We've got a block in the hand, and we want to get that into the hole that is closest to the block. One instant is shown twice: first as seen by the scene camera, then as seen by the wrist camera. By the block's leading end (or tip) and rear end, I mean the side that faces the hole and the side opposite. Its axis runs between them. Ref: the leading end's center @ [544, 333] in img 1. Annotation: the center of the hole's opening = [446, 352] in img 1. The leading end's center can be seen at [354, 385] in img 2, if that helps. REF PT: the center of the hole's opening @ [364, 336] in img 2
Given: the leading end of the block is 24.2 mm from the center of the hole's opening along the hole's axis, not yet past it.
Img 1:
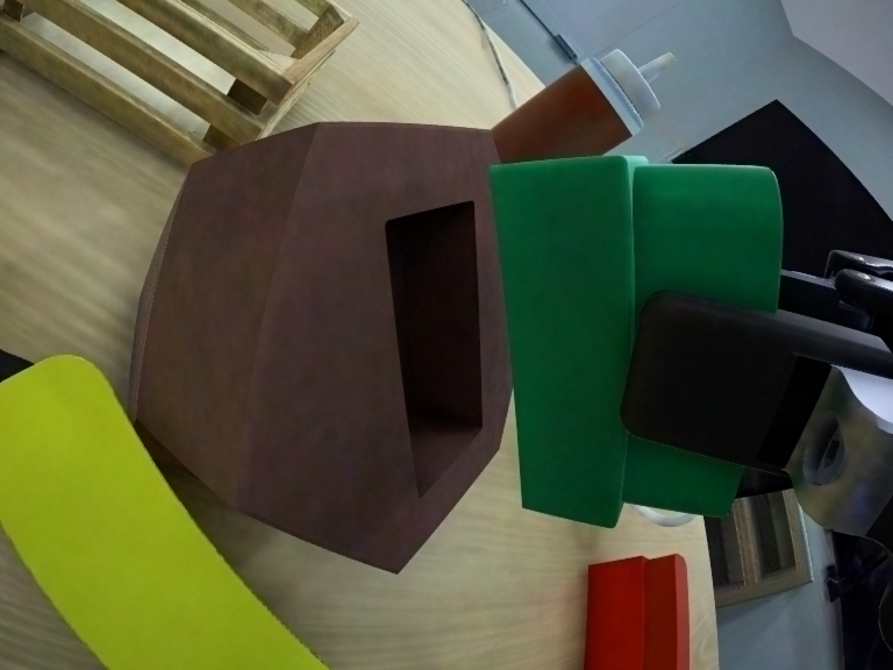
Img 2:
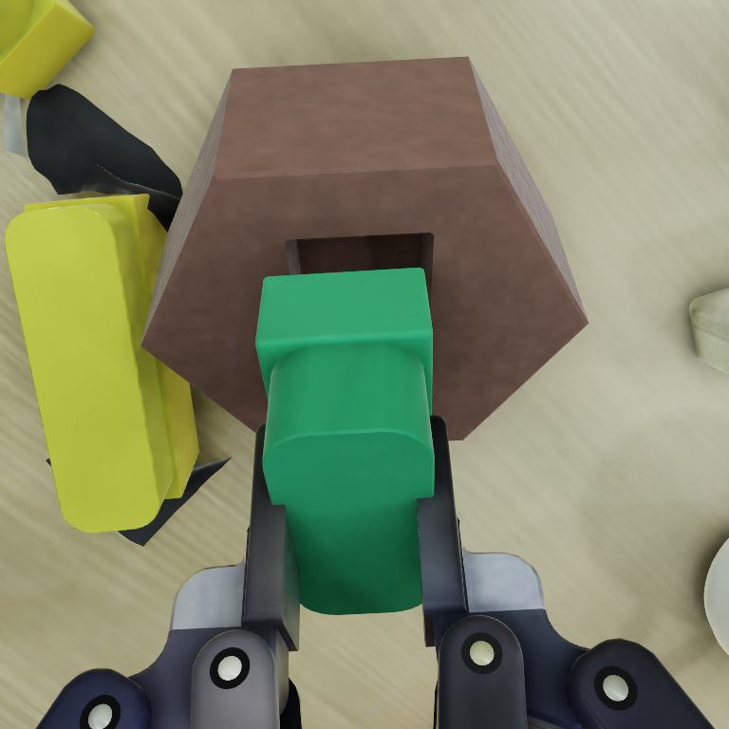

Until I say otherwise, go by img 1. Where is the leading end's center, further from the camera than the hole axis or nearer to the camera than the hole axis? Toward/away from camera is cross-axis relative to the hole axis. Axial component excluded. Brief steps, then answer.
Img 1: leading end at [544, 333], hole at [446, 352]
Img 2: leading end at [354, 385], hole at [364, 336]
Let g be the gap along the axis, d the offset away from img 1's camera, and s the offset downward in img 1
s ≈ -7.5 mm
In img 1 it looks 17.4 mm out along the axis: 0.87 g + 0.49 d + 0.02 s = 17.4
In img 2 it looks -2.8 mm across the axis (right is positive): 0.89 d - 0.46 s = -2.8
Solving: g = 24.1 mm, d = -7.0 mm
Final answer: Nearer
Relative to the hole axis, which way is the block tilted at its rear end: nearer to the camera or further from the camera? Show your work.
If it were straight, the block would be seen about 73° from end-on
It's seen about 71° from end-on
Its rear end leans 73 - 71 = 2° nearer to the camera, so its leading end points further from the camera
Final answer: Nearer
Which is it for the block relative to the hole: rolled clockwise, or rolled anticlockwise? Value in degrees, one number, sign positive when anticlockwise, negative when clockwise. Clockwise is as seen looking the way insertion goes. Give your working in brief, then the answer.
Across its leading end, its midline runs from [528, 162] to [549, 463]
Matched to the hole, that would run from [529, 162] to [549, 464]
So it's rolled about 1° anticlockwise
Final answer: 1
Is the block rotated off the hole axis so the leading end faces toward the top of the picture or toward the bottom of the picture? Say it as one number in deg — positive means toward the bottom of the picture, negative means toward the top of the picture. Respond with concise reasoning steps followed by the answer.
Leading end at [544, 333]
10 mm back along its center line: [596, 337]
If it were straight, that would be at [596, 342]
The difference has a component of 4.1 px toward the top of the picture
At about 5.54 px/mm, that's 4.1 / 5.54 = 0.7 mm
Its rear end leans asin(0.7 / 10) = 4° that way, so its leading end points toward the bottom of the picture
Final answer: 4
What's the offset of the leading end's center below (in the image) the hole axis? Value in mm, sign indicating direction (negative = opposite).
-7.5
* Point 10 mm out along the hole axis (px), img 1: [485, 360]
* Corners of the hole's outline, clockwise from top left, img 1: [384, 221], [474, 199], [482, 428], [419, 500]
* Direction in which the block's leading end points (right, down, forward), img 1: [-0.84, -0.08, 0.54]
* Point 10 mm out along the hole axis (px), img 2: [365, 366]
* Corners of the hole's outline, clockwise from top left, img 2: [284, 239], [434, 232], [425, 409], [311, 415]
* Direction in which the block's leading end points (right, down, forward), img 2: [-0.02, -0.70, 0.72]
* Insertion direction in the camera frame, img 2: [-0.04, -0.76, 0.65]
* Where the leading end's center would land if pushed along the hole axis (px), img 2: [351, 309]
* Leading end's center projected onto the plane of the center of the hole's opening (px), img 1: [436, 316]
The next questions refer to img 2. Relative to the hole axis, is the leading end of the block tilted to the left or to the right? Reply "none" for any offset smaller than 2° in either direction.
none
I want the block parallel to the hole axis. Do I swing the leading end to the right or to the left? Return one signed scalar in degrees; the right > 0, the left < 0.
-1
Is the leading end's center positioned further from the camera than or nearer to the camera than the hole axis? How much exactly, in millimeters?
9.8 mm nearer
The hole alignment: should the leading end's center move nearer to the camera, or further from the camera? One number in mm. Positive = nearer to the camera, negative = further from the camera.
-9.8
